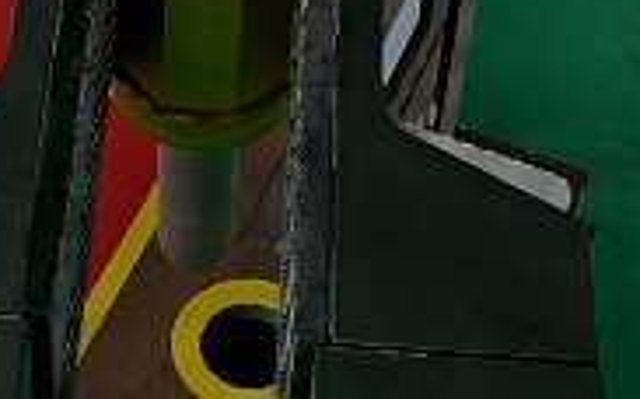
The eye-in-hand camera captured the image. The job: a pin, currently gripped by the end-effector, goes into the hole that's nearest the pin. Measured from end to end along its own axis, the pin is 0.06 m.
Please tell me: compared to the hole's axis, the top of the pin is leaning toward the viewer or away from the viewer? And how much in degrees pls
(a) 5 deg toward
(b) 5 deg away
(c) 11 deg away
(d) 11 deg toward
a

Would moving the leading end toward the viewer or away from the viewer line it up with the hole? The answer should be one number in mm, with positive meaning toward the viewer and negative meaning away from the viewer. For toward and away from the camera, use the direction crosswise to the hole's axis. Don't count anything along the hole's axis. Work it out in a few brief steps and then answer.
Leading end at (193, 252), hole at (250, 345)
Gap along the axis ≈ 7.4 mm
Pushed straight in, it lands at (191, 306)
Its miss has a component of 33.9 px away from the viewer
Scale that way ≈ 10.25 px/mm
Offset = 33.9 / 10.25 = 3.3 mm
Final answer: 3.3

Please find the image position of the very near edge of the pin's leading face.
(191, 279)

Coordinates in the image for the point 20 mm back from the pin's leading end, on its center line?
(201, 106)

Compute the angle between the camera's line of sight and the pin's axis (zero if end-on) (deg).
32

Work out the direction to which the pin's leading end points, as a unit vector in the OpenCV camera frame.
[-0.02, 0.68, 0.73]

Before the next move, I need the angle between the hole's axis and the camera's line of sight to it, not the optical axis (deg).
34

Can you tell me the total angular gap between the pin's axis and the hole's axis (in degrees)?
5
